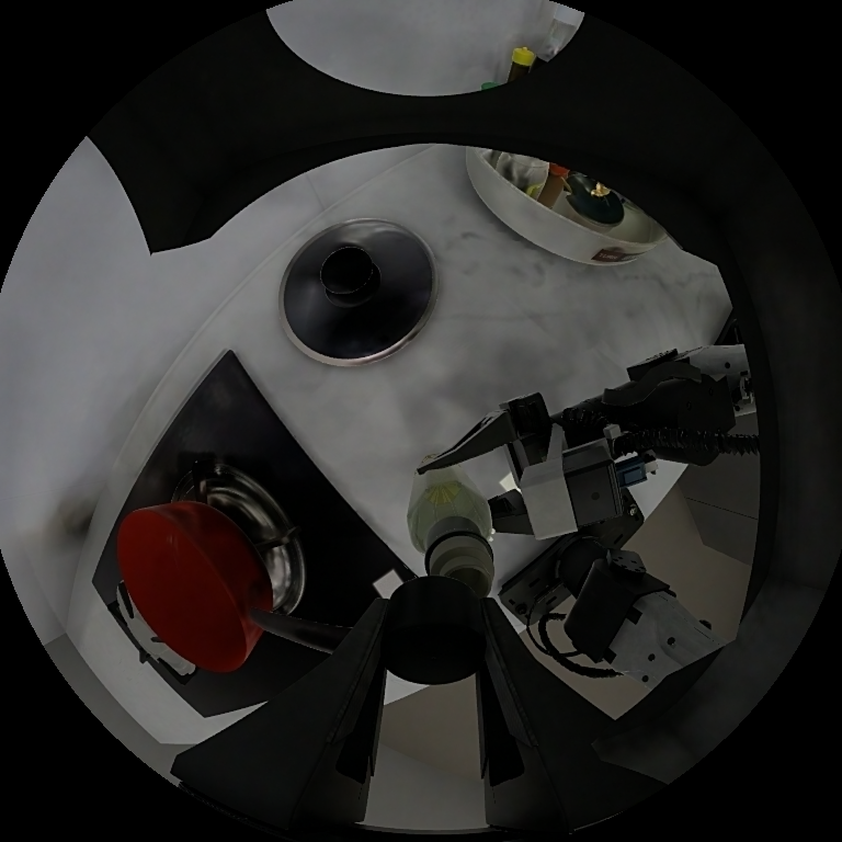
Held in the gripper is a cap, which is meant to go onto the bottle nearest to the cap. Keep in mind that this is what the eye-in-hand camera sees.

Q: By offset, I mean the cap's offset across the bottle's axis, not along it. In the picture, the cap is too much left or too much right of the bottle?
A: Too much left
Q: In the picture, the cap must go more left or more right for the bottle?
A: More right
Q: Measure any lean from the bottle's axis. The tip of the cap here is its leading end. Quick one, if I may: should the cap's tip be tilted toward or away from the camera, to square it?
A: Away
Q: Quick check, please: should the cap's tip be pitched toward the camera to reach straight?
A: No
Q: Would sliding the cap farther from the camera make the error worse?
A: Yes
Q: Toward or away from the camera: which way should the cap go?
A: Toward the camera
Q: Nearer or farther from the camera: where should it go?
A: nearer
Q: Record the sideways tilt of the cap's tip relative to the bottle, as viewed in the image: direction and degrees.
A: Right, 1.5°
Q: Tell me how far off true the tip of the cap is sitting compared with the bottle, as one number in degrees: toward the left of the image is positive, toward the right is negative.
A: -1.5°
